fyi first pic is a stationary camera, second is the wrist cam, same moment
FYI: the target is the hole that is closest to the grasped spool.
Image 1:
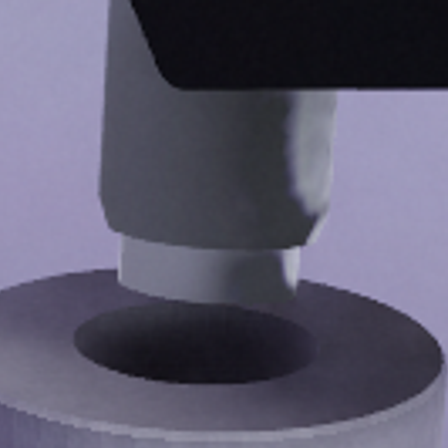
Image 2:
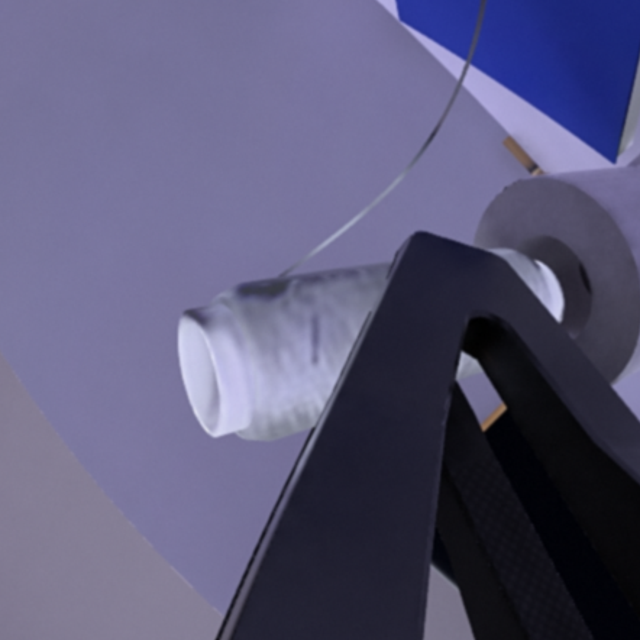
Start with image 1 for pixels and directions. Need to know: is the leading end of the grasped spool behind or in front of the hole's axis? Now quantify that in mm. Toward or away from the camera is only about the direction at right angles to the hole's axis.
0 mm
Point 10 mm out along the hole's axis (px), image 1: (202, 224)
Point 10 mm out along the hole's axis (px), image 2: (507, 303)
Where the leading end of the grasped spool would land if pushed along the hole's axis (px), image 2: (548, 294)
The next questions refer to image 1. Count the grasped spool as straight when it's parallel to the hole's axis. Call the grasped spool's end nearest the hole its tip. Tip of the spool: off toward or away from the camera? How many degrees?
Toward, 7°
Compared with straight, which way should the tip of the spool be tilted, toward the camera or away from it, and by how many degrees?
Away from the camera, 7°
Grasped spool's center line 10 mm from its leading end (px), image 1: (215, 165)
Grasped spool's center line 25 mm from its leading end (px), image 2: (419, 324)
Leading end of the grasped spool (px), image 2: (530, 300)
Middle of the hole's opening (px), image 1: (196, 342)
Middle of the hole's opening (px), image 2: (546, 290)
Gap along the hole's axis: 5 mm
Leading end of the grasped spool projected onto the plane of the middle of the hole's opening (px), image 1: (204, 344)
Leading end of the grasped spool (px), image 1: (207, 288)
